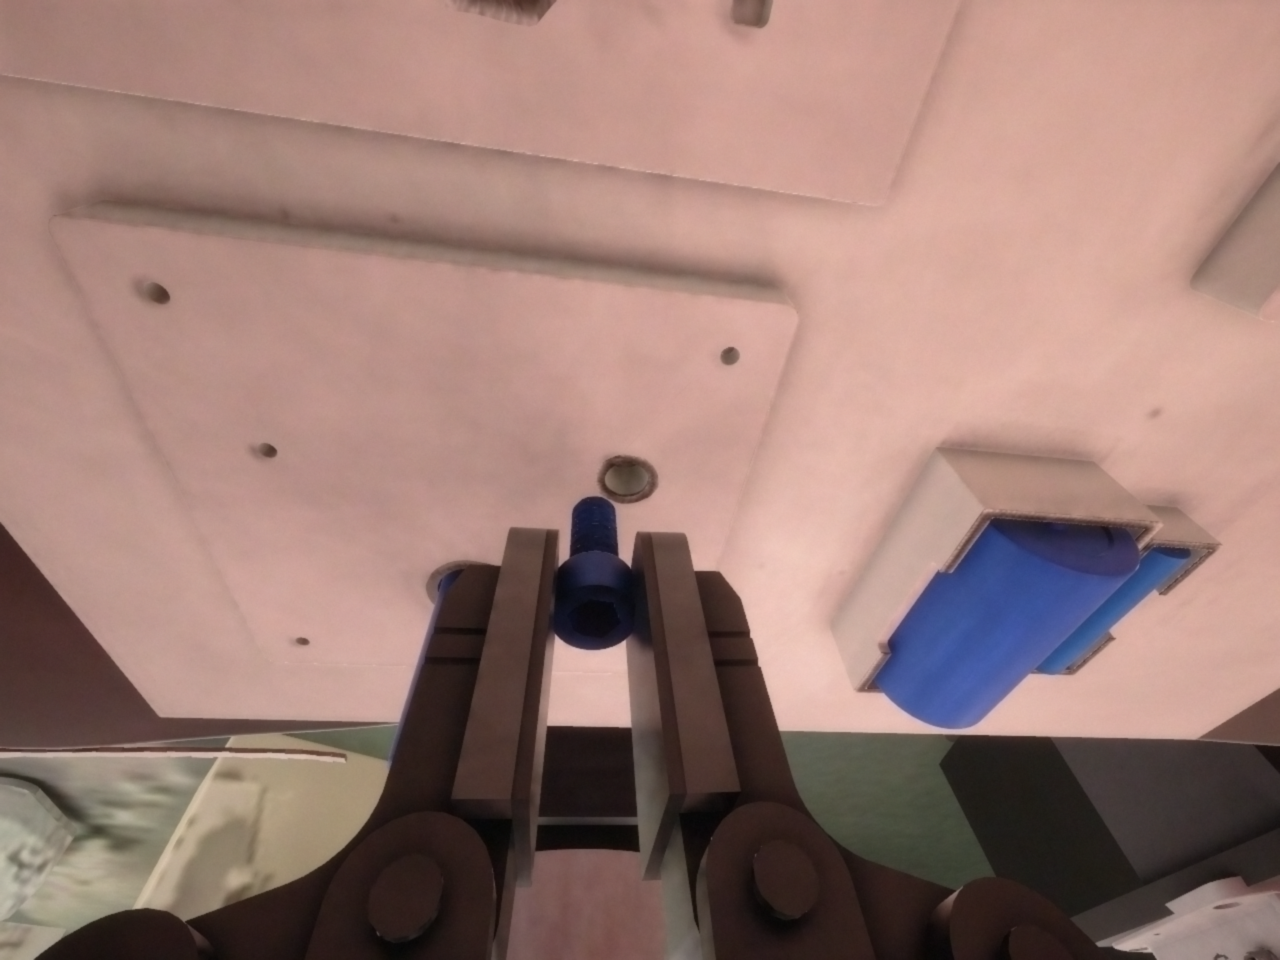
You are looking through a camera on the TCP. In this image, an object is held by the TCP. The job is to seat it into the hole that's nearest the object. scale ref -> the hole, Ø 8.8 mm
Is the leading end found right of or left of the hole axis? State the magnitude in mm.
Left, 6 mm
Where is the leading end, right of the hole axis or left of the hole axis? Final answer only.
Left
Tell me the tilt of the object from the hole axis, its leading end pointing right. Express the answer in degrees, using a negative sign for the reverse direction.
-1
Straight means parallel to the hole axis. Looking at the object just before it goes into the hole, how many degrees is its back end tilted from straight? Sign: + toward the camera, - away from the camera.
+10°
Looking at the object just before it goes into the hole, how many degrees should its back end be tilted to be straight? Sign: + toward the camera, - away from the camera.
-10°
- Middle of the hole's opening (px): [626, 480]
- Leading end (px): [593, 513]
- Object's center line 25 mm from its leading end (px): [594, 605]
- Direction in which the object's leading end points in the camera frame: [-0.08, -0.48, 0.87]
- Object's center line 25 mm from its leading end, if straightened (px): [590, 625]
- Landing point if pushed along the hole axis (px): [594, 479]
